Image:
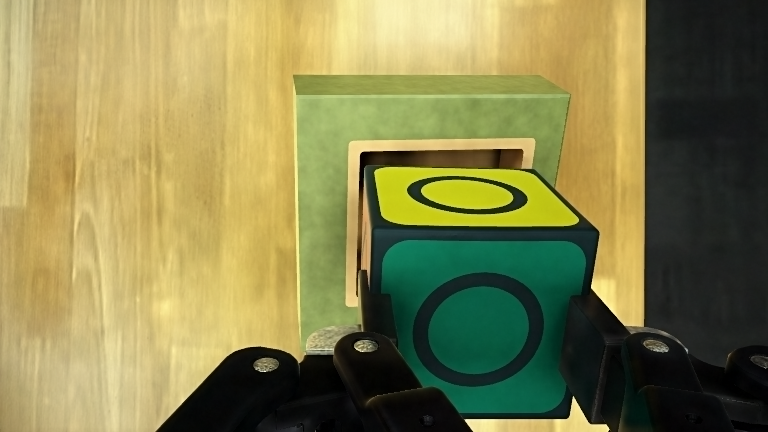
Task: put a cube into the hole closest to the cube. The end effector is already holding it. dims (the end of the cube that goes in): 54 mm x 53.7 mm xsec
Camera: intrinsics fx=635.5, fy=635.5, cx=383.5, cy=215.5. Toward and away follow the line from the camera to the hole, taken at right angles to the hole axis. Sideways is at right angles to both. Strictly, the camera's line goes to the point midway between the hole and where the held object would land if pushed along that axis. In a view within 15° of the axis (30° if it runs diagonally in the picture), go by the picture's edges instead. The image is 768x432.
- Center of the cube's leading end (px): (444, 245)
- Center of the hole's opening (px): (437, 225)
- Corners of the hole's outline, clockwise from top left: (359, 151), (524, 148), (504, 289), (355, 298)
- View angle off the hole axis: 30°
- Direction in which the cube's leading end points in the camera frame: [-0.06, -0.34, 0.94]
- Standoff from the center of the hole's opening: 1.9 cm
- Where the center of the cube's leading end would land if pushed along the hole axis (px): (431, 219)
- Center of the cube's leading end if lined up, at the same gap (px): (451, 252)
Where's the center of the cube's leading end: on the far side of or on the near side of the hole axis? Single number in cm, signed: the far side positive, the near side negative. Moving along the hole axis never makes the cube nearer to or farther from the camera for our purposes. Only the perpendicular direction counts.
-0.3
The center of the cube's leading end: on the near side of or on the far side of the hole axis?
Near side
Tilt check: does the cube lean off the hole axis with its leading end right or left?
Right
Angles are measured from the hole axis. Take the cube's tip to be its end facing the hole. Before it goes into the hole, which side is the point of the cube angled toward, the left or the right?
It's angled toward the right.
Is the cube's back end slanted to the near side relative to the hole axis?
Yes
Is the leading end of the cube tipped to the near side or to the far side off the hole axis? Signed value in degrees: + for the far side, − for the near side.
8
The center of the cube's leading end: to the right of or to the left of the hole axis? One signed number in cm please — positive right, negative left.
-0.1
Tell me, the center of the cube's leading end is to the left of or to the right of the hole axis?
Left
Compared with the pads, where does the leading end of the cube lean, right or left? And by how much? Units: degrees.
0°
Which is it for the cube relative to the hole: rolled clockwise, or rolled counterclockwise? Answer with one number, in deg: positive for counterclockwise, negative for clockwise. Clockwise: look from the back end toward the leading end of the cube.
-1
